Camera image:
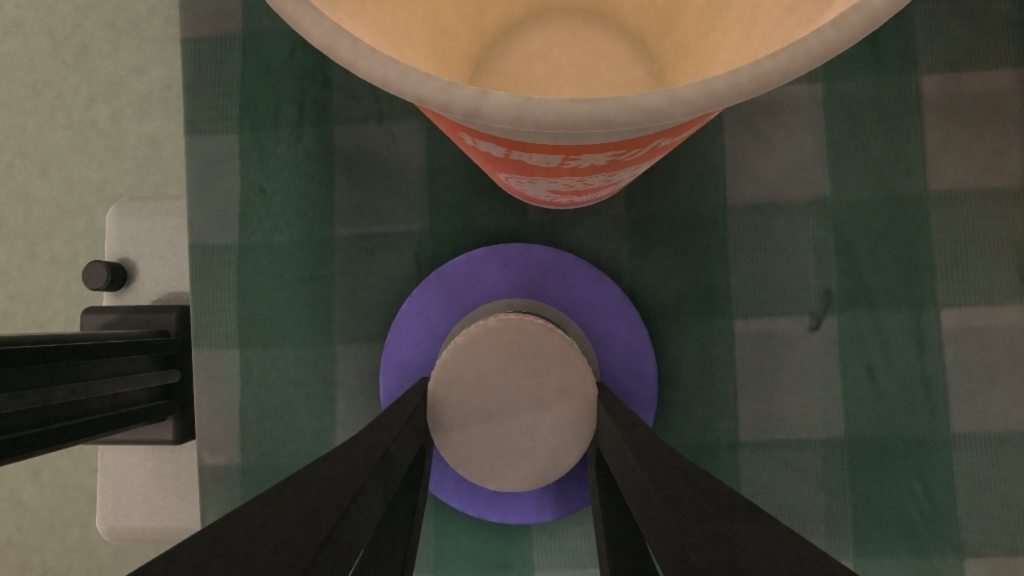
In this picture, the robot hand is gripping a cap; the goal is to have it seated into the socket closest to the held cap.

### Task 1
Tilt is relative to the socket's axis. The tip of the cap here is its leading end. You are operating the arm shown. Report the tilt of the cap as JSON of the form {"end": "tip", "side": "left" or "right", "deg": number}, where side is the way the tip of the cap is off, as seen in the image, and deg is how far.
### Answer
{"end": "tip", "side": "left", "deg": 4}
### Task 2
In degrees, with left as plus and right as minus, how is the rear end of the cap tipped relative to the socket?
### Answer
-4°
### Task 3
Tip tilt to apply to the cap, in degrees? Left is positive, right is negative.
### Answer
-4°
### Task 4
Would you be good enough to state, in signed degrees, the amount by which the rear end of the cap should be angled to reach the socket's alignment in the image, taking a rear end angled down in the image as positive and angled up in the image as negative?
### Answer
-2°
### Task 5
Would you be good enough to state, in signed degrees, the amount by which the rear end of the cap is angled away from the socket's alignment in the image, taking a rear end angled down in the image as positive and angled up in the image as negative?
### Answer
+2°
